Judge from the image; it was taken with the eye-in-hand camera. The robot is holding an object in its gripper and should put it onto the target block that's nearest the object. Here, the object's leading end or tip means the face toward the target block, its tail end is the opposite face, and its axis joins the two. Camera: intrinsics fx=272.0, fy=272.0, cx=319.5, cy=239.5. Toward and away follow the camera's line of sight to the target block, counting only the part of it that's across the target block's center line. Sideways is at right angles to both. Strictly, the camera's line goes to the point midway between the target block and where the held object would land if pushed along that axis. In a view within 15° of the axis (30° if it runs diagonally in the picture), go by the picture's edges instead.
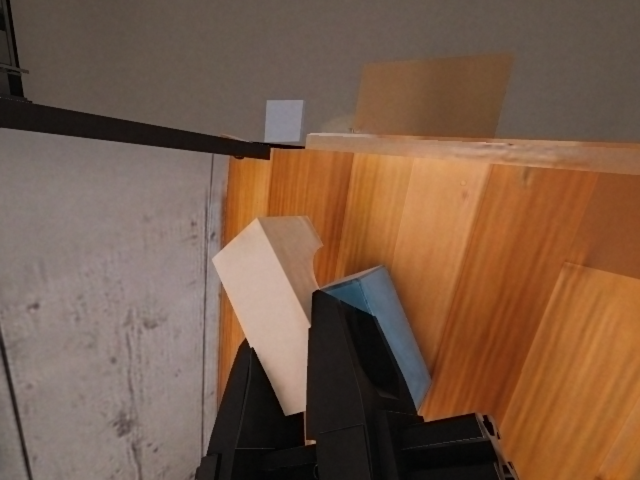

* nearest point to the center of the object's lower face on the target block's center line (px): (343, 363)
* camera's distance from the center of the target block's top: 13.0 cm
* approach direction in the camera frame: [0.60, -0.14, 0.79]
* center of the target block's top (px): (356, 351)
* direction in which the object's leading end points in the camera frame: [0.54, -0.09, 0.84]

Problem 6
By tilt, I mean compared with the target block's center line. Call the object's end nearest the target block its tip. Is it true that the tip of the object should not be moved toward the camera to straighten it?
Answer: No

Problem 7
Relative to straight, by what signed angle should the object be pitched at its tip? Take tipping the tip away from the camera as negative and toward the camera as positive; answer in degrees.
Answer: +5°

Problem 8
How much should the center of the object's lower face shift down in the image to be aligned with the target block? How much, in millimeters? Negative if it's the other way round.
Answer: +28.3
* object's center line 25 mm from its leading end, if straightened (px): (273, 316)
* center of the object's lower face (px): (317, 295)

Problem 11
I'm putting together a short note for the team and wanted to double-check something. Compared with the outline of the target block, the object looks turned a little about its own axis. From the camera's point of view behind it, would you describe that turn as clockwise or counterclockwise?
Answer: Counterclockwise
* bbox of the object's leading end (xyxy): [265, 215, 383, 373]
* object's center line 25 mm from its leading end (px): (277, 314)

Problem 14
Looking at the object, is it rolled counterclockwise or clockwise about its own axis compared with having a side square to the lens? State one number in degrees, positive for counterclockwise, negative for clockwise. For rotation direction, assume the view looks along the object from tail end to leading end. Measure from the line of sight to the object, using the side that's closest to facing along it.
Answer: +4
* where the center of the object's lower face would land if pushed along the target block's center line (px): (331, 287)
